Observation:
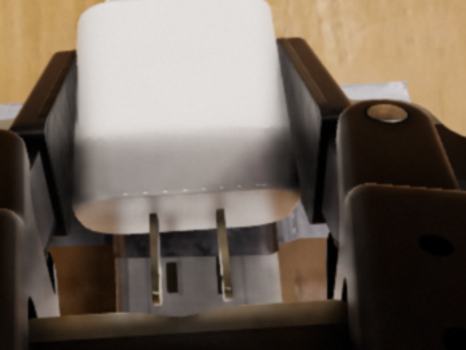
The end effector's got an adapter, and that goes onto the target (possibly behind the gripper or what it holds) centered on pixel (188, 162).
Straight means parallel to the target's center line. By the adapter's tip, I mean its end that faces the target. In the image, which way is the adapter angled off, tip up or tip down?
Tip down

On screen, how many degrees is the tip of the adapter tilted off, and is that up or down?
12.0°, down

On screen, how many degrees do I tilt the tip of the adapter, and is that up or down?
12.0°, up

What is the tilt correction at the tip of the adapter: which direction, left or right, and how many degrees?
Right, 3.0°

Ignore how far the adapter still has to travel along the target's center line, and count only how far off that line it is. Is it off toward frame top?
Yes

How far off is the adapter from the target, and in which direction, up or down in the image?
3 mm up

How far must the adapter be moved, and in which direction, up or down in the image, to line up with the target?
3 mm down
